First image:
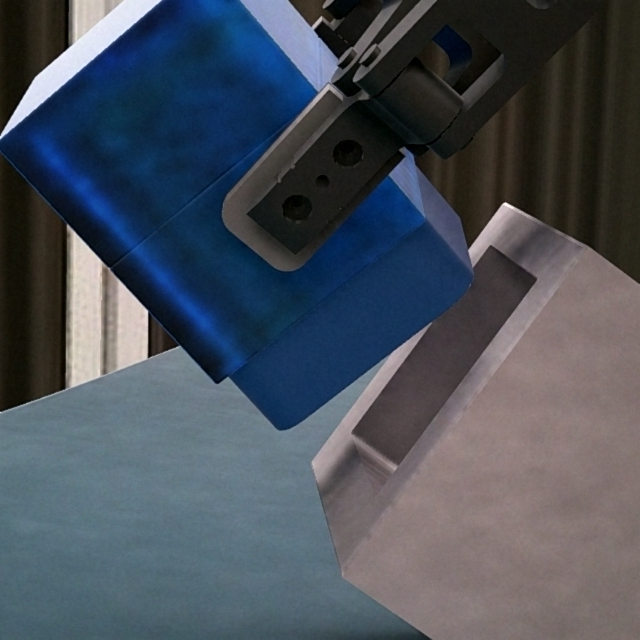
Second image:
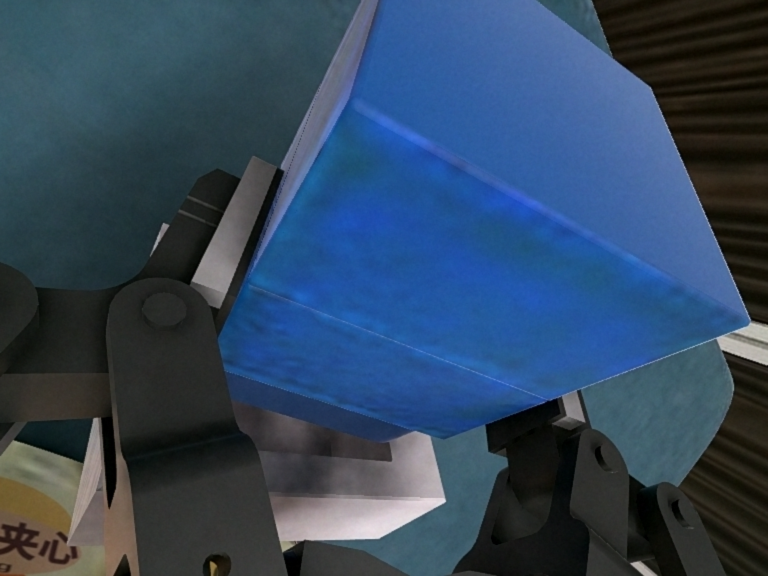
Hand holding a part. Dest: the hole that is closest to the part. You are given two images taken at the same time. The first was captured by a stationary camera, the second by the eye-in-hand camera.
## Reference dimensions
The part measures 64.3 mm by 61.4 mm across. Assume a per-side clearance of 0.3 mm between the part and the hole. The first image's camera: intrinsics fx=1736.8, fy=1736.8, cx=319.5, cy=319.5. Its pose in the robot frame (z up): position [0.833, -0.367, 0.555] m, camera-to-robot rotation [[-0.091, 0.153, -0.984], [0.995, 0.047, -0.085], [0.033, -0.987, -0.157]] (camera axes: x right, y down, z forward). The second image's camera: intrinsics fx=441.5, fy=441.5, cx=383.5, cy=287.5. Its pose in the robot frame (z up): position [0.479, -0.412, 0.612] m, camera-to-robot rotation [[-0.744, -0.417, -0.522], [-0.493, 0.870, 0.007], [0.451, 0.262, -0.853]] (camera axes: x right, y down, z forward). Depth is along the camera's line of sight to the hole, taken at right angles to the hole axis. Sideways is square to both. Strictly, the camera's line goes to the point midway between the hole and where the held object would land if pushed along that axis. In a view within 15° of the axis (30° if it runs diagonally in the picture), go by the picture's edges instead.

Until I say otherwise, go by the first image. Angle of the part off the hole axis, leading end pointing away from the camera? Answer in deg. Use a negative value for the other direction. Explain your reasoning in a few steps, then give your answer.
If it were straight, the part would be seen about 80° from end-on
It's seen about 73° from end-on
Its rear end leans 80 - 73 = 7° towards the camera, so its leading end points away from the camera
=> 7
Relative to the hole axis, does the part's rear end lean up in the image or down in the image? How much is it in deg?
12° up
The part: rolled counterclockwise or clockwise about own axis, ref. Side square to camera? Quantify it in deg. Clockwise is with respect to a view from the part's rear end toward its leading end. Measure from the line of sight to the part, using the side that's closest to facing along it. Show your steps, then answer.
Across its leading end, its midline runs from [279, 392] to [468, 246]
Square to the camera, that would run from [281, 401] to [464, 239]
So it's rolled about 12° clockwise
=> 12° clockwise
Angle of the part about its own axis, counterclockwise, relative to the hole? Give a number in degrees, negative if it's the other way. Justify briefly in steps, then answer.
Across its leading end, its midline runs from [279, 392] to [468, 246]
Matched to the hole, that would run from [281, 400] to [464, 240]
So it's rolled about 11° clockwise
=> -11
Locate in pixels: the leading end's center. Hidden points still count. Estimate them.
[372, 320]
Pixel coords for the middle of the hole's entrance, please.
[436, 361]
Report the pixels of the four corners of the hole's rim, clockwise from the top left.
[490, 244], [538, 278], [375, 496], [350, 432]
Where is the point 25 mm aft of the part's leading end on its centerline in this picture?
[306, 246]
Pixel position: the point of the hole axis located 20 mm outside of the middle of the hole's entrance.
[371, 314]
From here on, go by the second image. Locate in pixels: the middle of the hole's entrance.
[298, 363]
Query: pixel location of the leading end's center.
[326, 329]
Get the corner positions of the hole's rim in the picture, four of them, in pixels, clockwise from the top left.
[209, 269], [366, 314], [392, 462], [186, 444]
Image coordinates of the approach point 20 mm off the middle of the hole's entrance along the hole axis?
[327, 329]
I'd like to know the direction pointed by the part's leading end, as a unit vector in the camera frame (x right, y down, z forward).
[-0.48, 0.46, 0.74]
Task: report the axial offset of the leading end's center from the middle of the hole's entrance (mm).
18.9
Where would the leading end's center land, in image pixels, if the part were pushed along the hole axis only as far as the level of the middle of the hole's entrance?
[299, 360]
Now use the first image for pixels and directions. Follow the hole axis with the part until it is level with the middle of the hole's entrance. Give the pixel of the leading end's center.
[434, 364]
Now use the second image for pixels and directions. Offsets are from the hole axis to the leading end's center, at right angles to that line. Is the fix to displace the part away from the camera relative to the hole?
No
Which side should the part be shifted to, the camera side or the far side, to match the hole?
The camera side, 1.1 mm.
